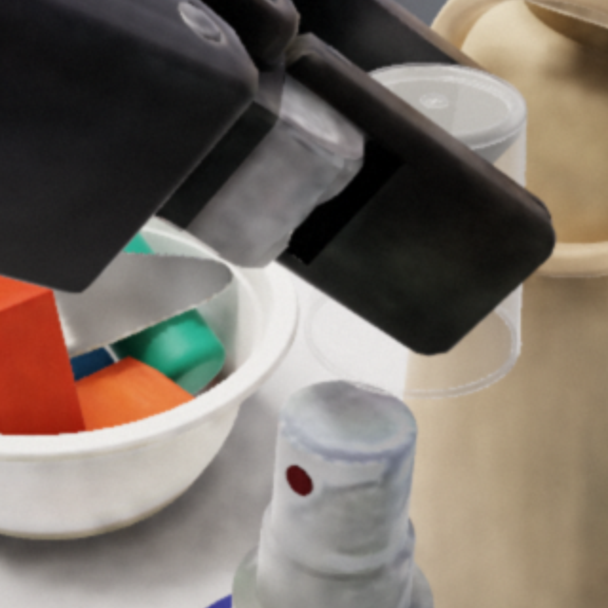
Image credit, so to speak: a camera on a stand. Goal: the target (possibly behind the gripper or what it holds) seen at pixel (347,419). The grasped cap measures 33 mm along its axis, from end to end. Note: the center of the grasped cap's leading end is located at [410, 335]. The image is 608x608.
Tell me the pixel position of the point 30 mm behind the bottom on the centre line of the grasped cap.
[432, 122]
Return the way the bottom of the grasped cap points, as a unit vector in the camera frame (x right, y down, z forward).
[0.02, 0.82, 0.58]
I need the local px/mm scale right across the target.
8.0
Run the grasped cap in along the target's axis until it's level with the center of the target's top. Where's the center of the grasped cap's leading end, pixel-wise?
[406, 375]
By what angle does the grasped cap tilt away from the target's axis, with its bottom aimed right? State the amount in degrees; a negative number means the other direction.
1
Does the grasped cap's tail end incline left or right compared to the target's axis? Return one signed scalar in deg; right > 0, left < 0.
-1
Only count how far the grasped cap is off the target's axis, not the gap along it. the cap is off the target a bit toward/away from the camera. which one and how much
away, 10.9 mm
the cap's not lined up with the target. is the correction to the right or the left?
to the left
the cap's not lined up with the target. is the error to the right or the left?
to the right
